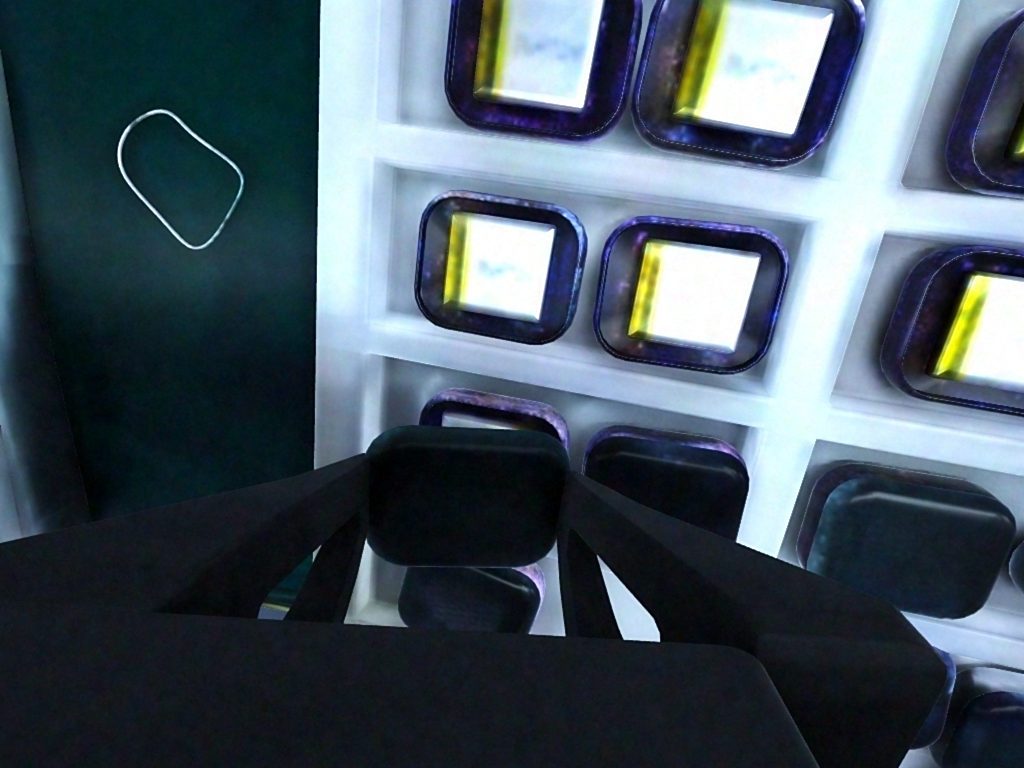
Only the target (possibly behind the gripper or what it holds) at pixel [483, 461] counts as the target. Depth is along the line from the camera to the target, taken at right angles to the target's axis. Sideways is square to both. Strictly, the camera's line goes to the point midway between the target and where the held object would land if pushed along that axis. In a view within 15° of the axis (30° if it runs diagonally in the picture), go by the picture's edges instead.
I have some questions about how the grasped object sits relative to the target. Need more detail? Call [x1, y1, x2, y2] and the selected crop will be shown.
[250, 280, 670, 700]
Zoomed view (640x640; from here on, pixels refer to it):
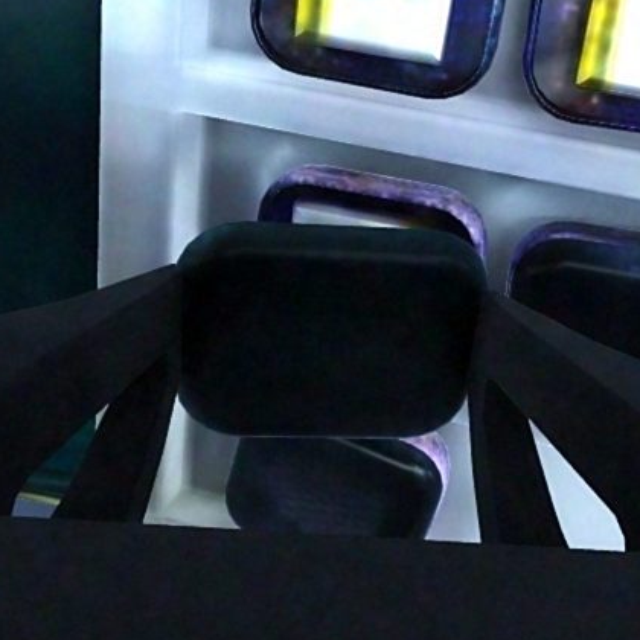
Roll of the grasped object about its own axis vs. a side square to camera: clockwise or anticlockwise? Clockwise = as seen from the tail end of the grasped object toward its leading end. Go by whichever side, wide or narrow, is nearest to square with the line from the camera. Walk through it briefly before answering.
Across its leading end, its midline runs from (174, 330) to (478, 338)
Square to the camera, that would run from (175, 343) to (479, 325)
So it's rolled about 6° clockwise
=> Clockwise
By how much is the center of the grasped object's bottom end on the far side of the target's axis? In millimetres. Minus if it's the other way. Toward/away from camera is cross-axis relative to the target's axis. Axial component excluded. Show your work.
Leading end at (330, 334), target at (355, 276)
Gap along the axis ≈ 38.3 mm
Pushed straight on, it lands at (383, 240)
Its miss has a component of 45.4 px nearer to the camera
Scale that way ≈ 4.52 px/mm
Offset = 45.4 / 4.52 = 10.0 mm
=> -10.0
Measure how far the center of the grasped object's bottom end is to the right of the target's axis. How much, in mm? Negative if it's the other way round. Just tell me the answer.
1.2
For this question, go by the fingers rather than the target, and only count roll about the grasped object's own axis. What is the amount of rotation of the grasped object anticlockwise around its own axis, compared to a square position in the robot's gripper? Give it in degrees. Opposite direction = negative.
1
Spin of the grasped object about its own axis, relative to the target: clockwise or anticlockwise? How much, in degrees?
0°
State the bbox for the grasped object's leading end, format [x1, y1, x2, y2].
[173, 216, 497, 432]
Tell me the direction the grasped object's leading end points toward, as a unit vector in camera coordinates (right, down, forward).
[-0.10, -0.42, 0.90]
